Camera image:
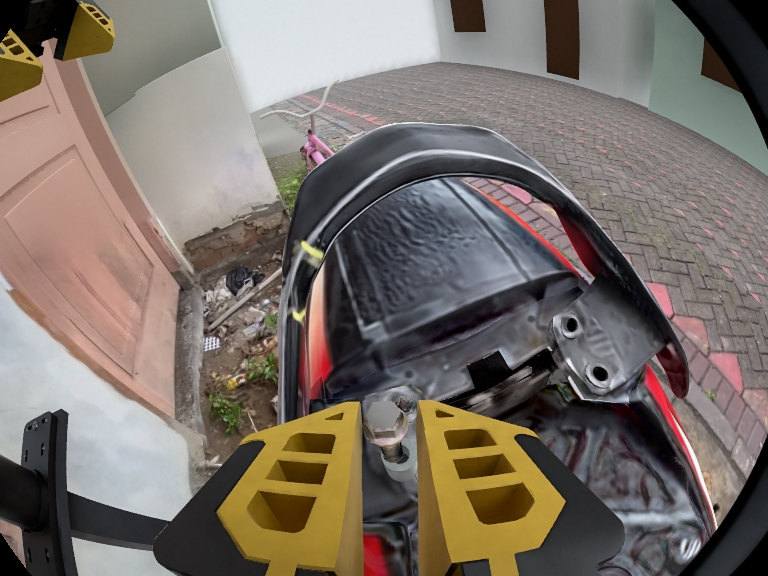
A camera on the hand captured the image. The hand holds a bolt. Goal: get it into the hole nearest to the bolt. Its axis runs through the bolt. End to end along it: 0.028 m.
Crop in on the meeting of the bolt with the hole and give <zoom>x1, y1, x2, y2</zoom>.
<zoom>350, 400, 450, 500</zoom>
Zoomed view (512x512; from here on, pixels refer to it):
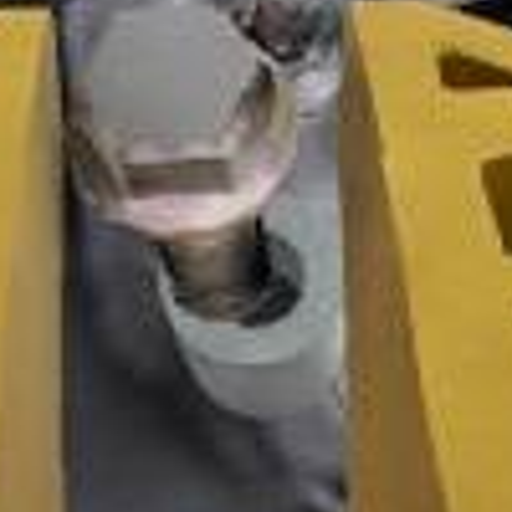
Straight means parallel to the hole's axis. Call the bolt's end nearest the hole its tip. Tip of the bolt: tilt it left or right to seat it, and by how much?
Left by 2°
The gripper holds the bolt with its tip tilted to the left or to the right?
The tip is tilted to the right.
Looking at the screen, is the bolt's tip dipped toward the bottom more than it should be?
Yes
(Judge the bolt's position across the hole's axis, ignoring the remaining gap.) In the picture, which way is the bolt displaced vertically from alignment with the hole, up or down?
Down
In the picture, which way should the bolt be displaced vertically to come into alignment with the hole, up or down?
Up
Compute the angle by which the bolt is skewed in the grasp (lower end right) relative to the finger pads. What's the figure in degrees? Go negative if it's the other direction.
6
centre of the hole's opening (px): (253, 276)
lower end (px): (221, 281)
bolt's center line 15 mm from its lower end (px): (198, 184)
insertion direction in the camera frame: [0.08, 0.68, 0.73]
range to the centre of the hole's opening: 13.4 cm
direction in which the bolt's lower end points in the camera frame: [0.12, 0.81, 0.58]
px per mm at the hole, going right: 12.6
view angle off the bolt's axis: 25°
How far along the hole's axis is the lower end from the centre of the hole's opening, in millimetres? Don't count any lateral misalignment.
Can't tell exactly from nearly end-on: probably 16 to 30 mm. A look from the side would settle it.
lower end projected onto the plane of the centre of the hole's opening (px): (236, 334)
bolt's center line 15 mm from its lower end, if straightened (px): (207, 229)
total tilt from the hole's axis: 12°
